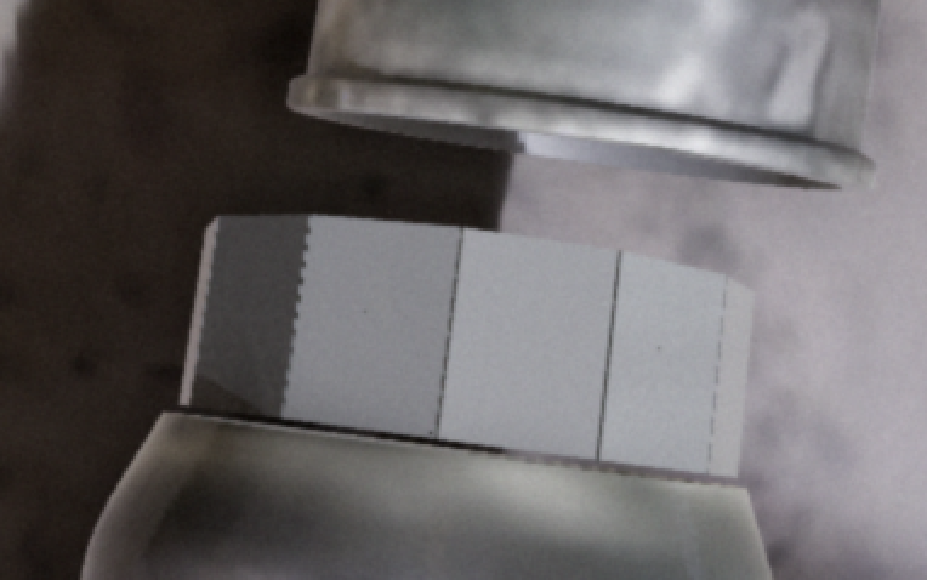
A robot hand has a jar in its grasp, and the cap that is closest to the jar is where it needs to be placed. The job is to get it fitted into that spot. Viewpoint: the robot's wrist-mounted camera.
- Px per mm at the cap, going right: 13.8
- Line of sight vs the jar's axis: 84°
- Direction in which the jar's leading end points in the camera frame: [0.12, -0.97, 0.22]

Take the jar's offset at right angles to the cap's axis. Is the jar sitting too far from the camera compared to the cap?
No
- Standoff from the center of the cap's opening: 9.1 mm

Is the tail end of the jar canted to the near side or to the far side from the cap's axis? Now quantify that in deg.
Near side, 6°

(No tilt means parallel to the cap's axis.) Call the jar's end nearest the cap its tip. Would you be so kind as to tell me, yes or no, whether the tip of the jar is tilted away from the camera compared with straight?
Yes
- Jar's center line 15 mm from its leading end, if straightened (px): (446, 488)
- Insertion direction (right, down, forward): [0.14, -0.98, 0.12]
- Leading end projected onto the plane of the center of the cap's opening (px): (496, 126)
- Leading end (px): (478, 260)
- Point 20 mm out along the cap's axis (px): (541, 425)

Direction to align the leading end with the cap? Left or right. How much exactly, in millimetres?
Right, 5.8 mm

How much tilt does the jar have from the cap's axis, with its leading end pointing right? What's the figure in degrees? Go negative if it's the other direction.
-1

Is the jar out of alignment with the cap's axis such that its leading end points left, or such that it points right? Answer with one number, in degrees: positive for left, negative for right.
1
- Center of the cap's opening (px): (578, 147)
